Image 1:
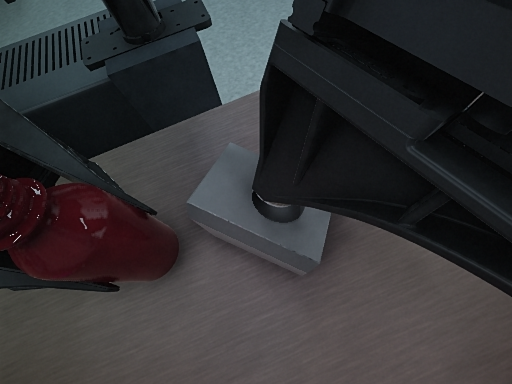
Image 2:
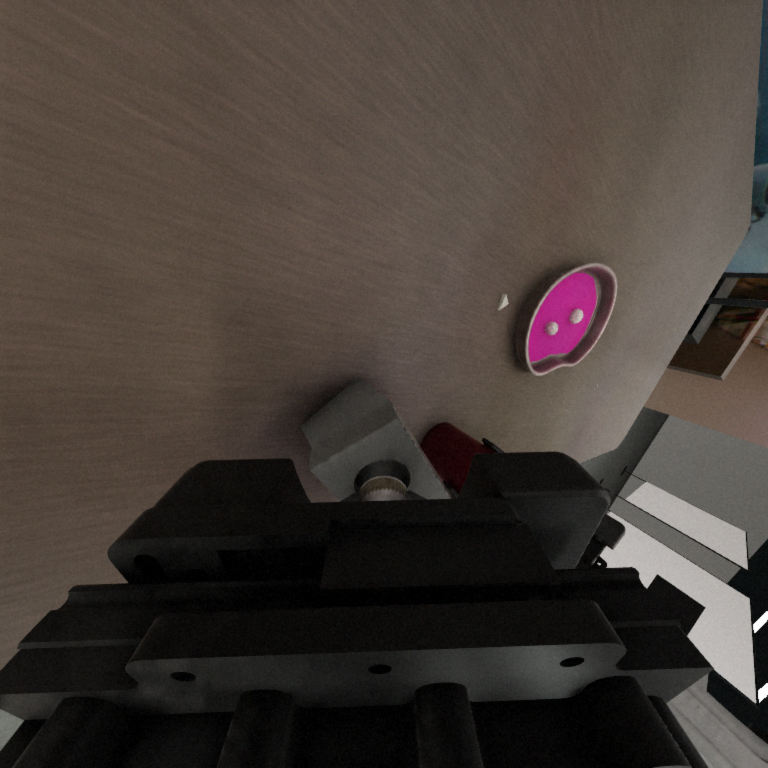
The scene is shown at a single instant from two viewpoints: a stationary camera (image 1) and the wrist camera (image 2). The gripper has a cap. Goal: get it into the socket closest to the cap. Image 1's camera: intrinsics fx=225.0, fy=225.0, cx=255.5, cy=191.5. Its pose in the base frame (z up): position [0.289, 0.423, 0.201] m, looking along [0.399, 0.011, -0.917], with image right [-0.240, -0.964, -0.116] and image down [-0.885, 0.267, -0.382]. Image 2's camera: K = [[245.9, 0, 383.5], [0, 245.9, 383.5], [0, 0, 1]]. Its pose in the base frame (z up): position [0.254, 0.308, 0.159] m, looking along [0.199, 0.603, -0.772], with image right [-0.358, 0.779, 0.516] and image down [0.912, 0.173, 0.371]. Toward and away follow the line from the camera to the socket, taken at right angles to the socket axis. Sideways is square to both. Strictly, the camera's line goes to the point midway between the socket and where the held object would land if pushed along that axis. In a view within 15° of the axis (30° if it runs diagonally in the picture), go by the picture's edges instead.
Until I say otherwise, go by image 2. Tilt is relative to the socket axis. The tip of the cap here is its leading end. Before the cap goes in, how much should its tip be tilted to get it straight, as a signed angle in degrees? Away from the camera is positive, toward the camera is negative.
-2°

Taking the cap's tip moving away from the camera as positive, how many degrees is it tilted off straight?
2°
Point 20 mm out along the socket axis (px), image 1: (288, 179)
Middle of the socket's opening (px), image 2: (382, 482)
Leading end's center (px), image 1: (275, 188)

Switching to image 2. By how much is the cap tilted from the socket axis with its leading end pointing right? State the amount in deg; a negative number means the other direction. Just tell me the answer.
8
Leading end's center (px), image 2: (383, 494)
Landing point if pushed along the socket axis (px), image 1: (273, 191)

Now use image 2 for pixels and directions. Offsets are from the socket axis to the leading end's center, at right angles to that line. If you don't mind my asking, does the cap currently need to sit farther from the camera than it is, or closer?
closer

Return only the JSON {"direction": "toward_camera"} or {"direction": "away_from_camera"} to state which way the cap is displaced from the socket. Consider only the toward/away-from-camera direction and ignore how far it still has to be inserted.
{"direction": "away_from_camera"}
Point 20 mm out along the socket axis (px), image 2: (388, 509)
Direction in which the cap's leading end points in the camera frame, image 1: [-0.31, 0.59, 0.74]
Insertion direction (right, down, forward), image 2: [-0.17, -0.40, 0.90]
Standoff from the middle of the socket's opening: 4.0 mm
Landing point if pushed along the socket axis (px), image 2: (382, 489)
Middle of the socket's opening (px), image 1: (278, 197)
